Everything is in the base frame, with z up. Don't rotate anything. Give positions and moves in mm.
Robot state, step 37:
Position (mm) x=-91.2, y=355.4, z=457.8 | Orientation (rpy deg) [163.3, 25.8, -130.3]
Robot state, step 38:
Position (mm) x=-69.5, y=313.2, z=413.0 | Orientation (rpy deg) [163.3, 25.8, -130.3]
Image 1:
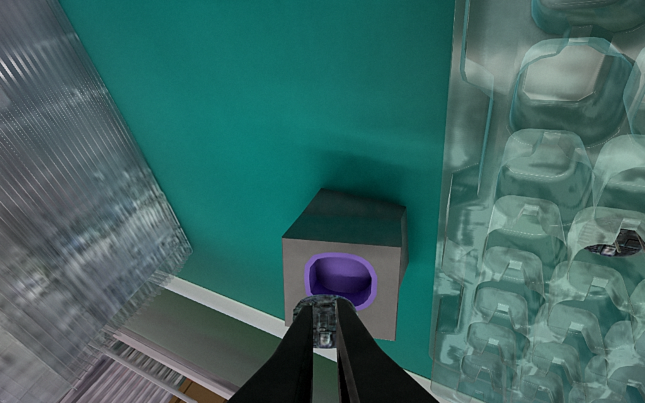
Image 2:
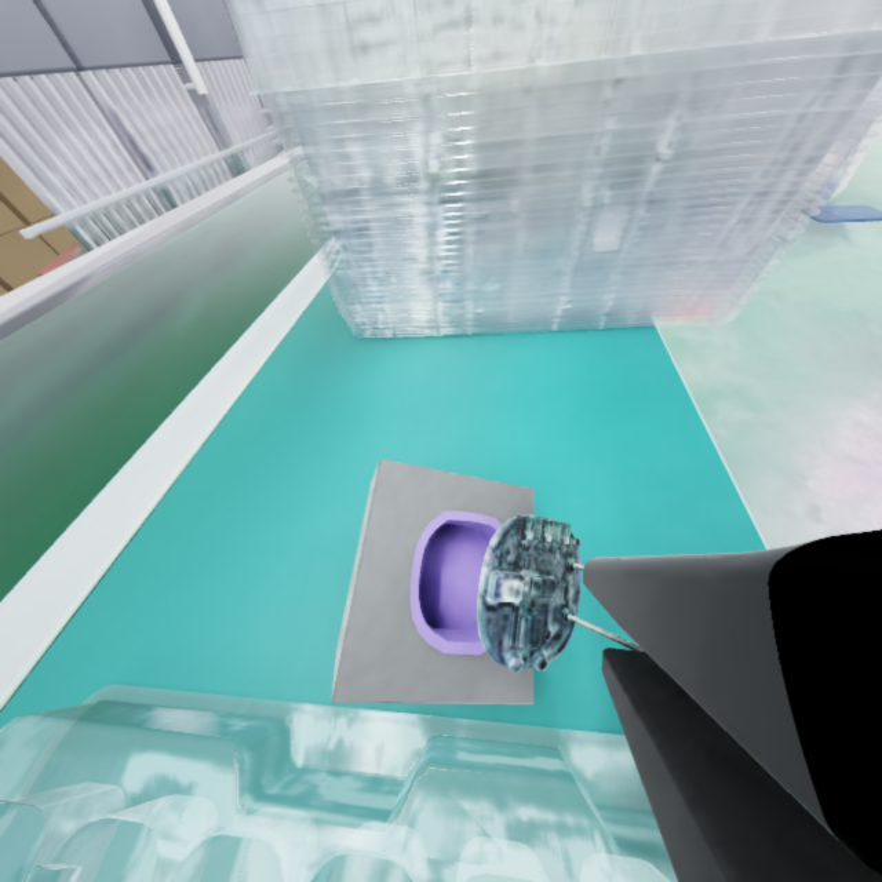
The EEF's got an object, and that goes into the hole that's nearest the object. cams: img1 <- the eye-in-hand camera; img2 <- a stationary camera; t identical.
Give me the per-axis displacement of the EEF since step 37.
x=21.7, y=-42.2, z=-44.8
